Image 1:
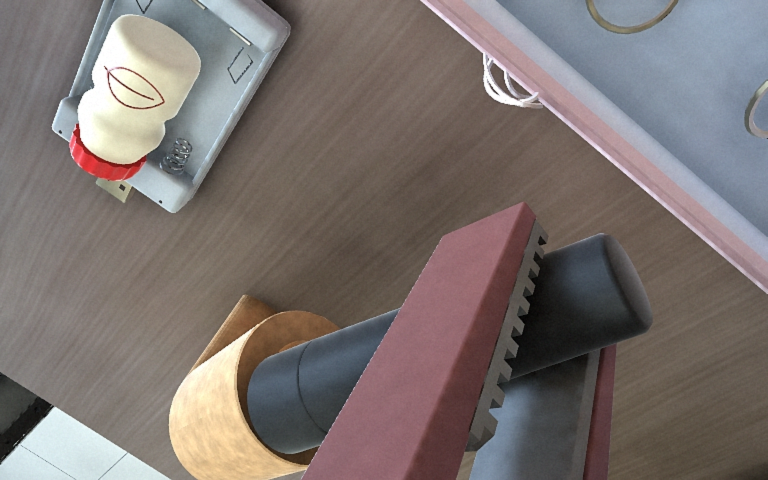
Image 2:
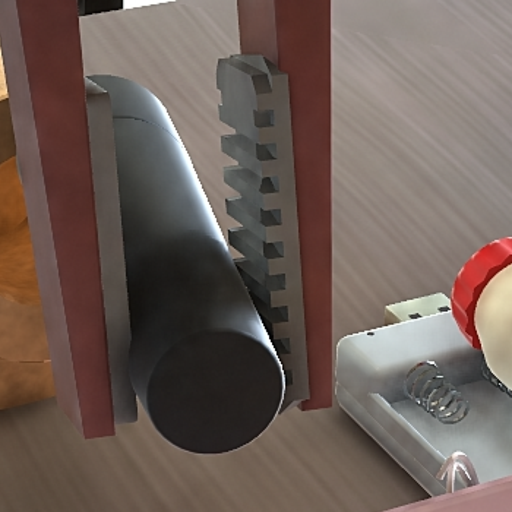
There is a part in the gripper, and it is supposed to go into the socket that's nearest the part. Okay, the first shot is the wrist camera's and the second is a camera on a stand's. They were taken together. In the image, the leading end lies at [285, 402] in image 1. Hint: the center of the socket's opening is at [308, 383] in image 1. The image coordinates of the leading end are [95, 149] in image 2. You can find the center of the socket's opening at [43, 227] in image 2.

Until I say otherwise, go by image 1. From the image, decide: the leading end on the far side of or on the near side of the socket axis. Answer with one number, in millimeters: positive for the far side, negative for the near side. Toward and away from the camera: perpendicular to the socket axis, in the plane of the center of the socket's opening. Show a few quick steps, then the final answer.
Image 1: leading end at [285, 402], socket at [308, 383]
Image 2: leading end at [95, 149], socket at [43, 227]
Let g be the gap along the axis, d the offset away from image 1's camera, and s the offset downward in image 1
s ≈ 2.0 mm
In image 1 it looks -6.9 mm out along the axis: 0.56 g + 0.83 d - 0.01 s = -6.9
In image 2 it looks -13.5 mm across the axis (down is positive): 0.97 d + 0.23 s = -13.5
Solving: g = 9.0 mm, d = -14.4 mm
=> -14.4
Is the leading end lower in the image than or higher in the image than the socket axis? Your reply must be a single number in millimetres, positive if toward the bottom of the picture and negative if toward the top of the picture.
2.0
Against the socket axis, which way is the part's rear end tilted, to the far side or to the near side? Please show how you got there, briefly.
Leading end at [285, 402]
50 mm back along its center line: [453, 342]
If it were straight, that would be at [421, 341]
The difference has a component of 31.9 px to the far side
At about 3.6 px/mm, that's 31.9 / 3.6 = 8.9 mm
Its rear end leans asin(8.9 / 50) = 10° that way, so its leading end points to the near side
=> far side
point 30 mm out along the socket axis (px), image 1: [373, 352]
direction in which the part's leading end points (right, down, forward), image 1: [-0.75, 0.40, 0.53]
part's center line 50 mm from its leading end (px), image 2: [161, 283]
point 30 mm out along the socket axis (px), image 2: [105, 279]
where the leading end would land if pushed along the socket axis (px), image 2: [76, 136]
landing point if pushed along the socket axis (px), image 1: [267, 410]
